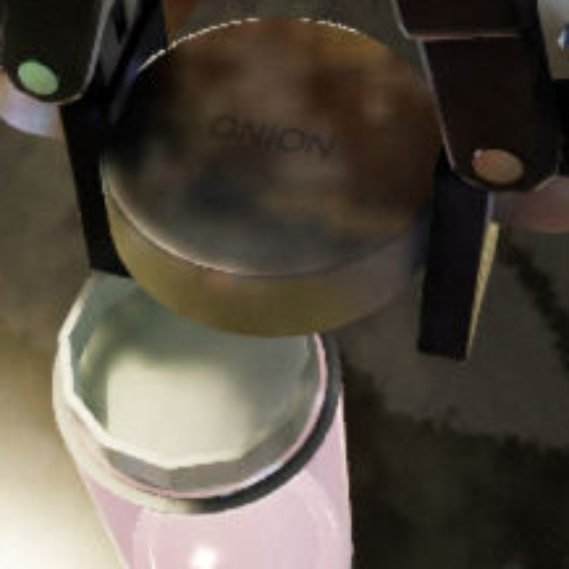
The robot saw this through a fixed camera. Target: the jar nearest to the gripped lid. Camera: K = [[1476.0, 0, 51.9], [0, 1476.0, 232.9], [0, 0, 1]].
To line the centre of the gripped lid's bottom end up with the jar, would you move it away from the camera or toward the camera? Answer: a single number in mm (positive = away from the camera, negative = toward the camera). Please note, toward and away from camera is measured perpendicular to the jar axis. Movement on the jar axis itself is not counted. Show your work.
Bottom at (273, 200), jar at (186, 345)
Gap along the axis ≈ 23.2 mm
Pushed straight on, it lands at (283, 285)
Its miss has a component of 42.6 px away from the camera
Scale that way ≈ 6.14 px/mm
Offset = 42.6 / 6.14 = 6.9 mm
Final answer: -6.9
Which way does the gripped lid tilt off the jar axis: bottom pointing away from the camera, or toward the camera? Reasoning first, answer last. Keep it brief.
If it were straight, the gripped lid would be seen about 32° from end-on
It's seen about 38° from end-on
Its top leans 38 - 32 = 6° away from the camera, so its bottom points toward the camera
Final answer: Toward
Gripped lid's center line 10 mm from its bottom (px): (271, 151)
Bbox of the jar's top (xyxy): [59, 235, 316, 467]
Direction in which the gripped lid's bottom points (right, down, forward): [0.14, 0.60, 0.78]
